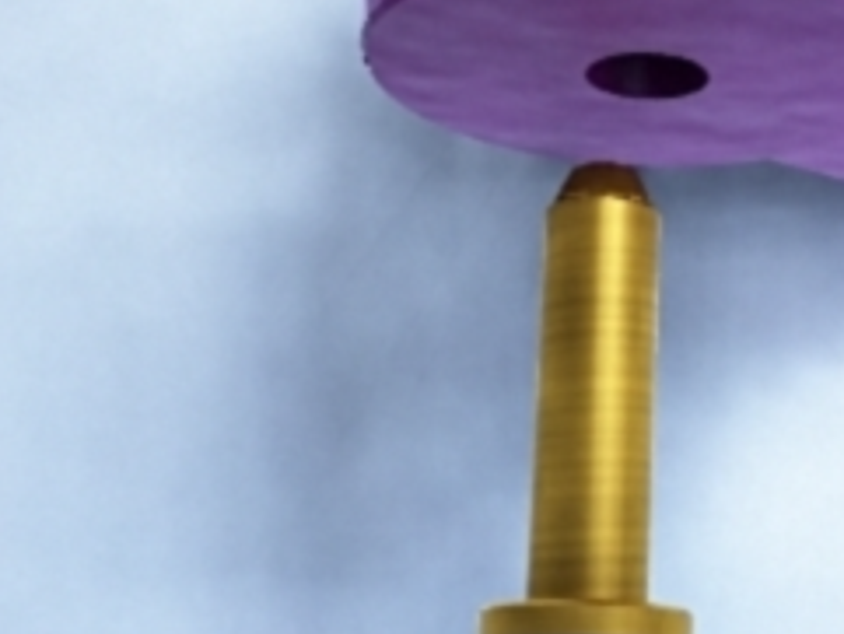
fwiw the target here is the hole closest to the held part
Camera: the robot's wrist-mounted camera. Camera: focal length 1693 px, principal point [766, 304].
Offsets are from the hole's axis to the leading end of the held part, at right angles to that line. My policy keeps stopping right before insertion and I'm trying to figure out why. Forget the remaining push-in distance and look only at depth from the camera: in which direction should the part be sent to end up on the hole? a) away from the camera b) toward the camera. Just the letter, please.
b
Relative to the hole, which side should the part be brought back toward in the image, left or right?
Right
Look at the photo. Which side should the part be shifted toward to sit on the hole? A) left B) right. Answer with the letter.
B
